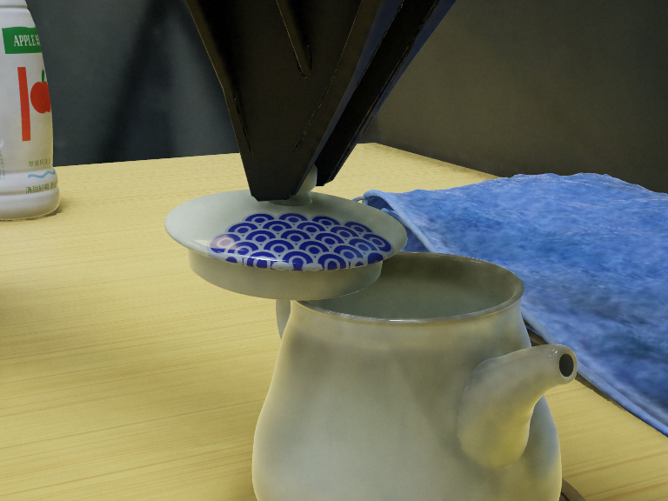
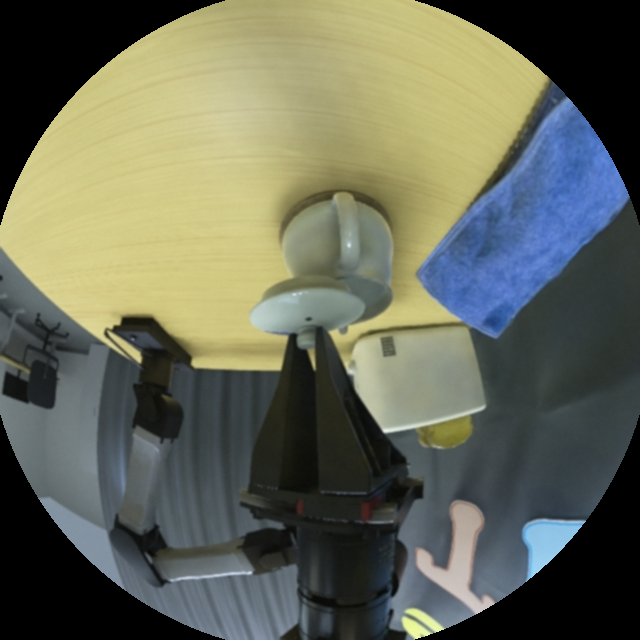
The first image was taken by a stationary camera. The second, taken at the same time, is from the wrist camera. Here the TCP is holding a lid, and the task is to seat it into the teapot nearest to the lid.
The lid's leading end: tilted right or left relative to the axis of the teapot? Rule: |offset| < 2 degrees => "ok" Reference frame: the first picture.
left

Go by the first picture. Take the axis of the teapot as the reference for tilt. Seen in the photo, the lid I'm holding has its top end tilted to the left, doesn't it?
No

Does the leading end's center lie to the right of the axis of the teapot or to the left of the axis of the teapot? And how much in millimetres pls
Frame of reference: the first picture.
left, 31.7 mm

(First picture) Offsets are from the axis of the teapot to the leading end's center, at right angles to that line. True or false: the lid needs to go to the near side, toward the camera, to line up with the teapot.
True

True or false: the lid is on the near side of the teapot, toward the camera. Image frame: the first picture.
False

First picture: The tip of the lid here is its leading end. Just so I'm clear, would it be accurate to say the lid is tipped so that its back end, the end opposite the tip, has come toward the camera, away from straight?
Yes

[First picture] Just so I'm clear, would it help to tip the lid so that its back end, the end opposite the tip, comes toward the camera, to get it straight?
No

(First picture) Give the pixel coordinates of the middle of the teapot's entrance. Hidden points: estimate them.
x=404, y=281

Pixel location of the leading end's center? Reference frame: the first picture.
x=284, y=264

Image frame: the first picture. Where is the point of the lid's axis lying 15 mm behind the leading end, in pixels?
x=288, y=211

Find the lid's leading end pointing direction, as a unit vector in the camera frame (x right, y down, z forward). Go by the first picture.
[-0.08, 0.94, 0.32]

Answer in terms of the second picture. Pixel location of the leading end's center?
x=305, y=298

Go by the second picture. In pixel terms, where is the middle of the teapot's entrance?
x=346, y=305

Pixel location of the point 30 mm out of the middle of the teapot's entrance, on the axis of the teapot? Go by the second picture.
x=352, y=348

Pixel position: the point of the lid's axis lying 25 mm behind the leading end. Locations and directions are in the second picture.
x=310, y=341

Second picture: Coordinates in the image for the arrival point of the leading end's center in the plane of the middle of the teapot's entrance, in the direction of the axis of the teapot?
x=305, y=292

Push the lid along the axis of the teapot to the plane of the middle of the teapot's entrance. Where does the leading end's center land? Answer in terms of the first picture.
x=285, y=281
